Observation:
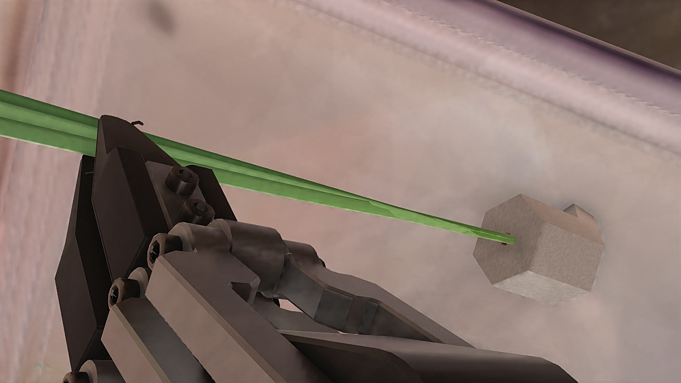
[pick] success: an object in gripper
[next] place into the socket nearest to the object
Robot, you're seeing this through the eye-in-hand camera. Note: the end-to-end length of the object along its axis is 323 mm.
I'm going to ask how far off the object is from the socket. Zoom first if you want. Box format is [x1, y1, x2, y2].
[470, 200, 570, 300]
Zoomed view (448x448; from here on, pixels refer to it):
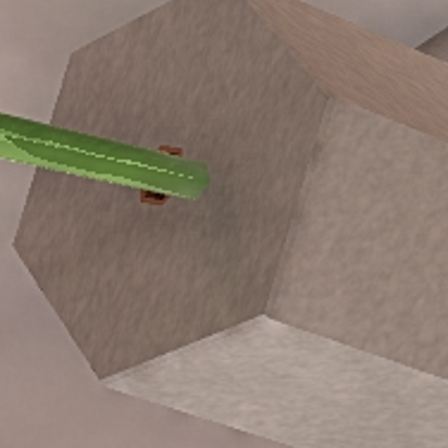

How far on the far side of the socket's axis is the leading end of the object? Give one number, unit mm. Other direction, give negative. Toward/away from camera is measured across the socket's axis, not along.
-6.6

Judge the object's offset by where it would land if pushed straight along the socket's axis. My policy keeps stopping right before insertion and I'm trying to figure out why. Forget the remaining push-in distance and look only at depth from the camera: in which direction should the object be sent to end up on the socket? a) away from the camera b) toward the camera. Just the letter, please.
a

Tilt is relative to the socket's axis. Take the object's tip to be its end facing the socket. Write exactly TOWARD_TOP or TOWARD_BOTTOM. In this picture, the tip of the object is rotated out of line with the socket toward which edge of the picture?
TOWARD_TOP

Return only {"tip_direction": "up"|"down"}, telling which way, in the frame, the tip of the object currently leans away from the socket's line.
{"tip_direction": "up"}

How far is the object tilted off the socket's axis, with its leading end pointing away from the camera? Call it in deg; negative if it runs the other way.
10

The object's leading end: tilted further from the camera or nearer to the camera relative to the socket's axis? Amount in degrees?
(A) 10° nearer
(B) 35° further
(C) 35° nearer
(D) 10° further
D
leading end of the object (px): (198, 181)
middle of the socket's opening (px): (161, 175)
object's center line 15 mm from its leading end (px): (91, 154)
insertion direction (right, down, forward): [0.84, 0.30, 0.46]
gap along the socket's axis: 1.8 mm
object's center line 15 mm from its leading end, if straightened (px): (73, 135)
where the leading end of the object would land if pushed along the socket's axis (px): (213, 187)
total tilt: 11°
